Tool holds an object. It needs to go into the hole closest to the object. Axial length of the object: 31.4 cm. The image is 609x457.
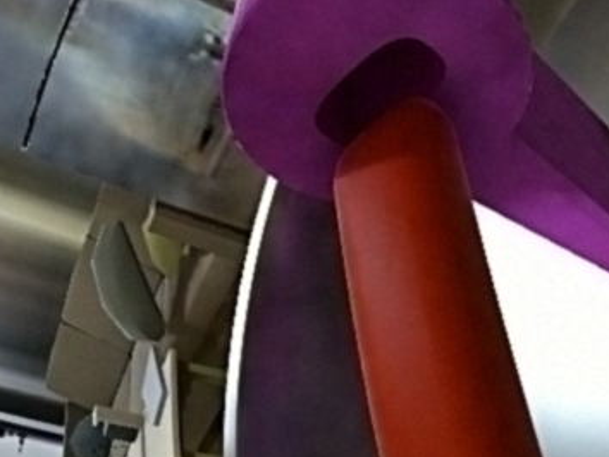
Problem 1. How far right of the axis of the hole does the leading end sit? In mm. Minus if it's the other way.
0.6
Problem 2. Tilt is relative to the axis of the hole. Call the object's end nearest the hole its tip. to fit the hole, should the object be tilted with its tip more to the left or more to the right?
right
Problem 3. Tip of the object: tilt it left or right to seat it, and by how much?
Right by 2°
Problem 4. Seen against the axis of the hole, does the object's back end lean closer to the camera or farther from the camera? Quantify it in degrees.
2 degrees farther
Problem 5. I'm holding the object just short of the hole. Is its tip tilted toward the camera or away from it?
Toward the camera.
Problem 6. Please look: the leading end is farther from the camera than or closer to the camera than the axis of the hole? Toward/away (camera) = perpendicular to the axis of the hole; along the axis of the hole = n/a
Farther
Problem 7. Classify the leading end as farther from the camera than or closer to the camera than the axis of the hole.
Farther
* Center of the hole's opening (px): (378, 95)
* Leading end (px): (387, 126)
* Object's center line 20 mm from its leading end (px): (410, 251)
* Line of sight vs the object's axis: 42 degrees
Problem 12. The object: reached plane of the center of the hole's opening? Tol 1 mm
Yes
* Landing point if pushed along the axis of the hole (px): (386, 123)
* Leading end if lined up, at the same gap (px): (379, 98)
